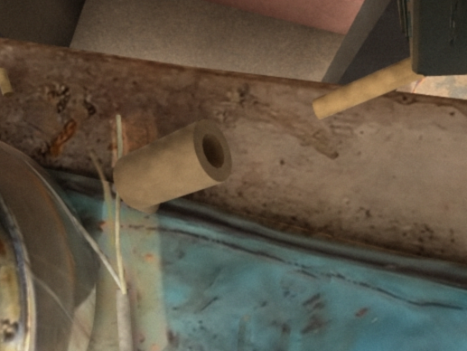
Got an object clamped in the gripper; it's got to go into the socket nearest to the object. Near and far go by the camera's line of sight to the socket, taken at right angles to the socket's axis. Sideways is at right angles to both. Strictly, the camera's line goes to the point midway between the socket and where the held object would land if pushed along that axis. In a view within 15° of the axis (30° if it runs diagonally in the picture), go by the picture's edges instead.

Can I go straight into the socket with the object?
Yes. It's lined up and straight, so guide it straight in.
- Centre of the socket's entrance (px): [213, 150]
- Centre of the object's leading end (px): [316, 109]
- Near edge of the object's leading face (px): [314, 110]
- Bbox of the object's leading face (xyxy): [312, 99, 321, 119]
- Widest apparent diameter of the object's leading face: 21 px
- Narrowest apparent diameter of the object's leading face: 6 px
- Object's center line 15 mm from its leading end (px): [393, 77]
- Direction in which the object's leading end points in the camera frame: [-0.75, 0.23, 0.62]
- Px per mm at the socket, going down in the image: 3.9
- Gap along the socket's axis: 0.0275 m
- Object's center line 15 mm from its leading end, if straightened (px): [393, 78]
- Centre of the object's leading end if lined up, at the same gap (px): [316, 109]
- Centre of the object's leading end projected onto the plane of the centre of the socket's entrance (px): [213, 150]
